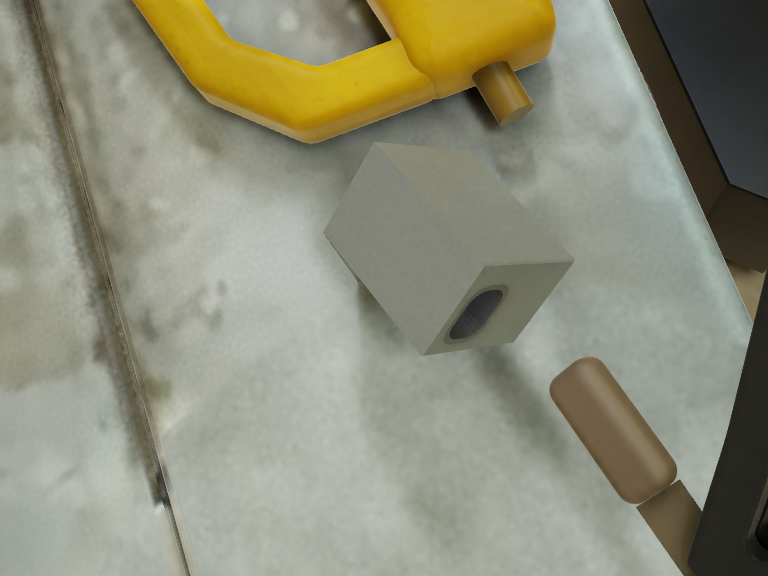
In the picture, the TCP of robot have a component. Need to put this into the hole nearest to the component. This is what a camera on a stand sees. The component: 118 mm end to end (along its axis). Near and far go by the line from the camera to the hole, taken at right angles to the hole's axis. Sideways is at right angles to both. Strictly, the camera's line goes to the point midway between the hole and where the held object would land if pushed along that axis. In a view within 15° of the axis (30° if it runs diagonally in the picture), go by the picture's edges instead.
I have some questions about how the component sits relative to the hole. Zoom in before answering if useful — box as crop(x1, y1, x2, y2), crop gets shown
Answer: crop(388, 160, 768, 540)
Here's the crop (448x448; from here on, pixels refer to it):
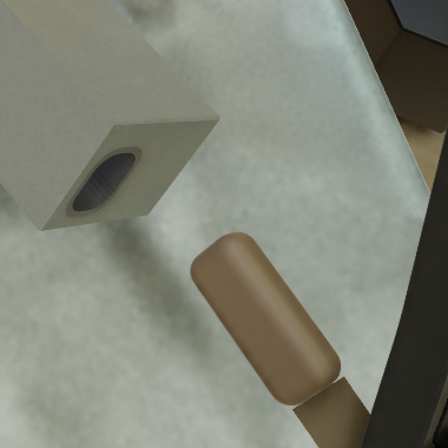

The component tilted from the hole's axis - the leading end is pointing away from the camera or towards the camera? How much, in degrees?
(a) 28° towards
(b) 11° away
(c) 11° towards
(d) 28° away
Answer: c

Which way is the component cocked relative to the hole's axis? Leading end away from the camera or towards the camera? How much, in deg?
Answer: towards, 11°

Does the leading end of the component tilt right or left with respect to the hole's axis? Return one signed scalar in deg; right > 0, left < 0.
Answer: 6

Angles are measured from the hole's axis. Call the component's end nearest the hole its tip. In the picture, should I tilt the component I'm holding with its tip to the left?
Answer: Yes

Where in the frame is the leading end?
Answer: [212, 244]

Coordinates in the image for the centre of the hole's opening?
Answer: [103, 182]

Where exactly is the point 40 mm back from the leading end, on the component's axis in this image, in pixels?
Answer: [340, 426]

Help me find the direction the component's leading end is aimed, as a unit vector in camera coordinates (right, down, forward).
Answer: [-0.52, -0.80, 0.30]

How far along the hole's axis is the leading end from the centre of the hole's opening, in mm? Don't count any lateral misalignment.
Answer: 23.2 mm

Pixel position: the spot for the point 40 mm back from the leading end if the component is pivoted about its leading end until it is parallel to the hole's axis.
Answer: [359, 410]

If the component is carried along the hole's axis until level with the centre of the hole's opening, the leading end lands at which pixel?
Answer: [138, 161]
